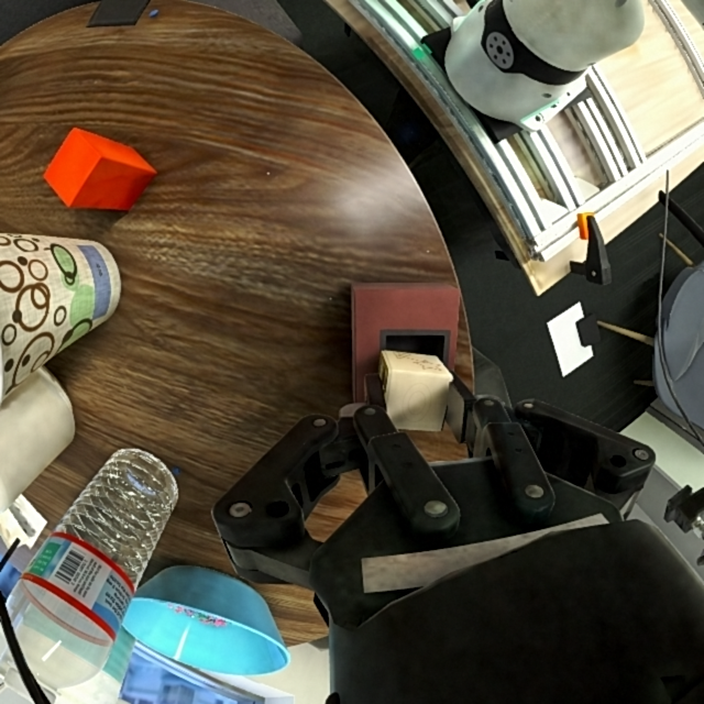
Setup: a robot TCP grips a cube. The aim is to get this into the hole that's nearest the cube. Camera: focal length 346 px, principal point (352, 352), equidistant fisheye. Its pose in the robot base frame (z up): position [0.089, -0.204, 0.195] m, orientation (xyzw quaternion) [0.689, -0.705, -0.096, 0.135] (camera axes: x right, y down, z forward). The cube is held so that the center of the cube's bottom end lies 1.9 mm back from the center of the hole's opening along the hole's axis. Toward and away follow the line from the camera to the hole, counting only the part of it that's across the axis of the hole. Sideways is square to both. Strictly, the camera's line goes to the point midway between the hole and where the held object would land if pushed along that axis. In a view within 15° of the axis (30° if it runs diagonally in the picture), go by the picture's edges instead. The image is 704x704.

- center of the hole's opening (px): (414, 363)
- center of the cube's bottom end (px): (405, 378)
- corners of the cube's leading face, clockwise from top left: (380, 349), (437, 354), (427, 405), (373, 401)
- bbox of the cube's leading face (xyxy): [373, 349, 437, 405]
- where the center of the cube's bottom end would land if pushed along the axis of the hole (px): (404, 377)
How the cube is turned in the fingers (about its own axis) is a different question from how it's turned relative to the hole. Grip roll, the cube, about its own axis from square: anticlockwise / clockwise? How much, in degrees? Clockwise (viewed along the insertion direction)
7.8° clockwise
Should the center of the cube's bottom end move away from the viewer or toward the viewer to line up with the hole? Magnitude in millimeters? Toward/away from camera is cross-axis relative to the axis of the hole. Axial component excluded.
4.2 mm toward
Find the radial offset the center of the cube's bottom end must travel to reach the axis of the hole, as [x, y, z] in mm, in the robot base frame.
[7.8, -5.0, 0.0]
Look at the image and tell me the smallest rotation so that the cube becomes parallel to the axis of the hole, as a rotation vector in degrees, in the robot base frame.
[2, 0, 0]
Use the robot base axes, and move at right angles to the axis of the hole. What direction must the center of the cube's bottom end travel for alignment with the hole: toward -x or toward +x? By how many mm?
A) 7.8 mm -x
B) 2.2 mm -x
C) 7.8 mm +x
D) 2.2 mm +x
C
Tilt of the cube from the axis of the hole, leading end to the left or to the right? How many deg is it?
1.8° right
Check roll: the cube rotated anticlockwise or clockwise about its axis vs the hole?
clockwise
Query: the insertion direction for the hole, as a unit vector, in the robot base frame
[0.00, 0.00, -1.00]
